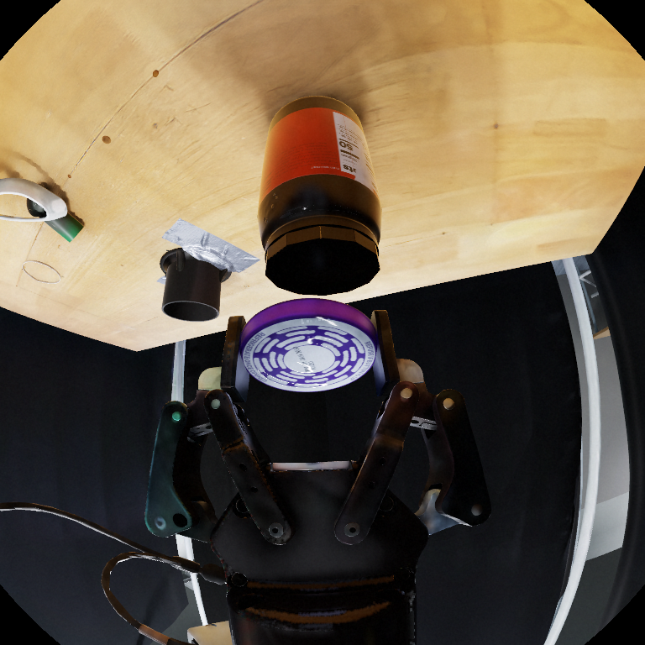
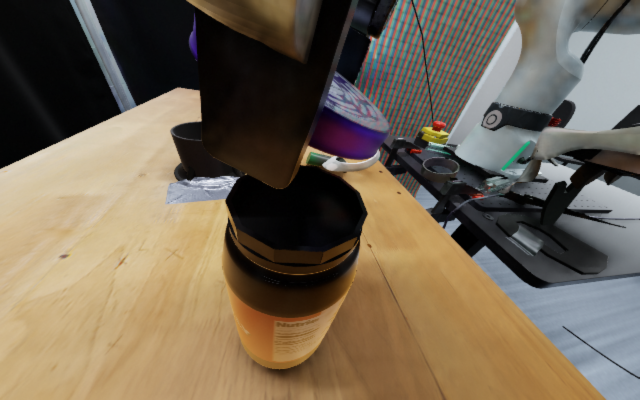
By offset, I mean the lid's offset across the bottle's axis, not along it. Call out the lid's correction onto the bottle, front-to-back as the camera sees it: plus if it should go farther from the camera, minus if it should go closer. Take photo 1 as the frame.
-6 mm
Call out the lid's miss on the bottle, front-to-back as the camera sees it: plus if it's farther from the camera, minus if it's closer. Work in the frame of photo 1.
+6 mm
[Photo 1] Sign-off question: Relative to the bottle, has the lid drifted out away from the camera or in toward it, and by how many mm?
Out away from the camera, 6 mm
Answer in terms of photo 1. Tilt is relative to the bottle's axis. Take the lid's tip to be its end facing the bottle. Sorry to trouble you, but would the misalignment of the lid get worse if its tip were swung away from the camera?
Yes
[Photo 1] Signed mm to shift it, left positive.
-9 mm
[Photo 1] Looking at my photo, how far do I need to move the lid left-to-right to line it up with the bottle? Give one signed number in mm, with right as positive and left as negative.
+9 mm
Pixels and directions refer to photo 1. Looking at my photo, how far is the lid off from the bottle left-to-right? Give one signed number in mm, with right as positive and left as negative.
-9 mm
